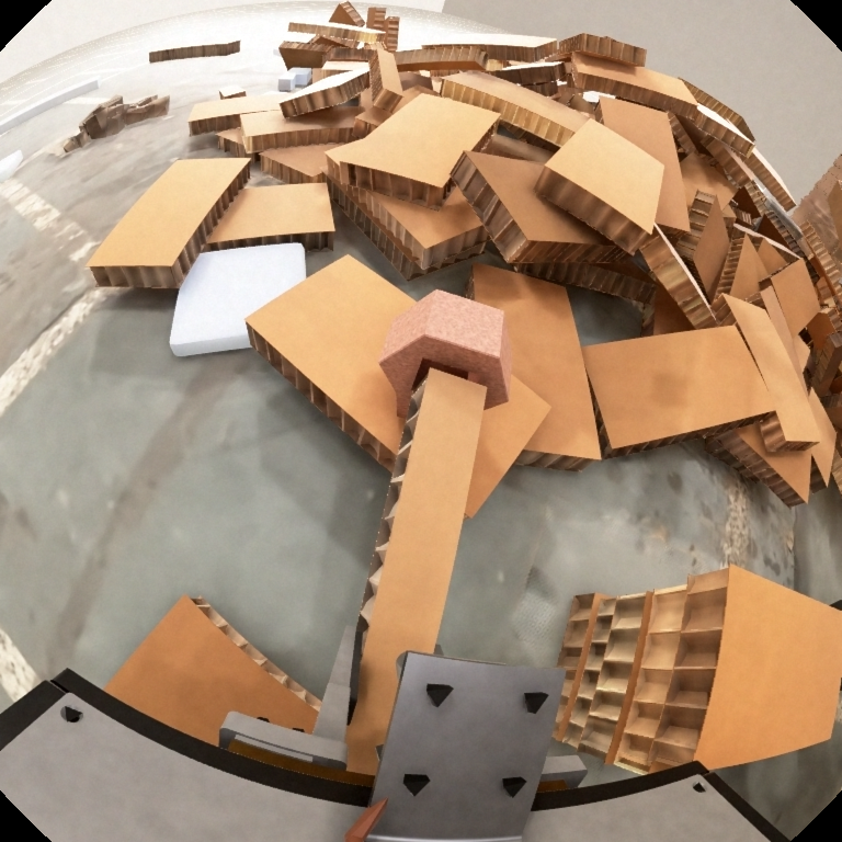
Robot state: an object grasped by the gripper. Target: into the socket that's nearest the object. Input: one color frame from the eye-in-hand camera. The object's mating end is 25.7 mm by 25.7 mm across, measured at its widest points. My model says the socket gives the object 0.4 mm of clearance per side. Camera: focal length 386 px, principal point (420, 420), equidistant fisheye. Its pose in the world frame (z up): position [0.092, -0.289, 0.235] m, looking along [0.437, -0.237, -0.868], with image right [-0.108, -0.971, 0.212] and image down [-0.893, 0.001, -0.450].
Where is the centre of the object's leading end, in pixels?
(448, 387)
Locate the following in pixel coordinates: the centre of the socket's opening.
(444, 382)
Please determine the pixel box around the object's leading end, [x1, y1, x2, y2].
[413, 367, 487, 405]
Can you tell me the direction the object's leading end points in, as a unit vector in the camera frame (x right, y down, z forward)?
[0.21, -0.92, 0.32]
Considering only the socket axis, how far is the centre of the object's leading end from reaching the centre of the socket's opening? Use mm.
4 mm
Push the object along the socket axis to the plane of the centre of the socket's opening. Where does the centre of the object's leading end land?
(450, 380)
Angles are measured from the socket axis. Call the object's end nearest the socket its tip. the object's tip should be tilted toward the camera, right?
no
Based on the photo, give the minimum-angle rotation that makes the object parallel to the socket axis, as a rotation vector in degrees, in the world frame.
[3, 10, -1]
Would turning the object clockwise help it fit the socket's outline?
No.
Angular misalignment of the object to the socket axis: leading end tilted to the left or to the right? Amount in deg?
right, 1°
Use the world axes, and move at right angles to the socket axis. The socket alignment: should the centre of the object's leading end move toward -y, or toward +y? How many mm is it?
+y, 2 mm
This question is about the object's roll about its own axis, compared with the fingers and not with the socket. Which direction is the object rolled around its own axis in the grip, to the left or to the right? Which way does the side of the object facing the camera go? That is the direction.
right
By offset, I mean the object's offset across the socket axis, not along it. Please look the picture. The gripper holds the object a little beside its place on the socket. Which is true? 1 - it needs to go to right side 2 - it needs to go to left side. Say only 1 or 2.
2
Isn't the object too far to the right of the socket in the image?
Yes
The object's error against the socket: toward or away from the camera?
Toward
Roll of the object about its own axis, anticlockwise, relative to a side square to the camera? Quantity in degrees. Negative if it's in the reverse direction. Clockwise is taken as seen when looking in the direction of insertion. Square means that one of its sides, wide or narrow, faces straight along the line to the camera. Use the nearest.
-15
